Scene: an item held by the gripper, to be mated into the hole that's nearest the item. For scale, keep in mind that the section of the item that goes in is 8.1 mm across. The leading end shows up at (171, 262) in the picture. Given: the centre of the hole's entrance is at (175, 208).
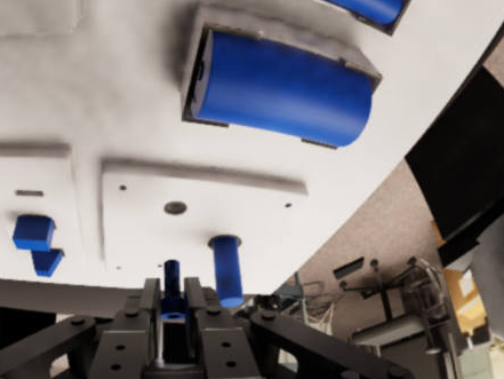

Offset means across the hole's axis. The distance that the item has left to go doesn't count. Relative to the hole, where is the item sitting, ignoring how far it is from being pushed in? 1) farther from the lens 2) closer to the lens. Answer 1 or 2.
1

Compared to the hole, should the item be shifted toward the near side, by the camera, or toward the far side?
Toward the near side, 6.1 mm.

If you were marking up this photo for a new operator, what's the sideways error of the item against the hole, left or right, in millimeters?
Left, 2.5 mm

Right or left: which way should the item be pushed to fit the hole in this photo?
It should be pushed to the right.

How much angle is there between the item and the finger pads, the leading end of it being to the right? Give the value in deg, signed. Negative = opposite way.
0

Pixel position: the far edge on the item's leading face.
(171, 265)

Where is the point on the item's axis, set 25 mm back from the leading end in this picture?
(172, 309)

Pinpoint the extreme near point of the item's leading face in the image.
(171, 259)

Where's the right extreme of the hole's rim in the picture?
(183, 208)

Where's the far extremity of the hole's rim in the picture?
(175, 213)

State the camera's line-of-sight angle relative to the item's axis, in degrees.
65°

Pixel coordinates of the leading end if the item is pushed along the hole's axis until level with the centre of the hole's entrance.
(171, 215)

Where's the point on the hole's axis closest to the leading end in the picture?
(176, 256)
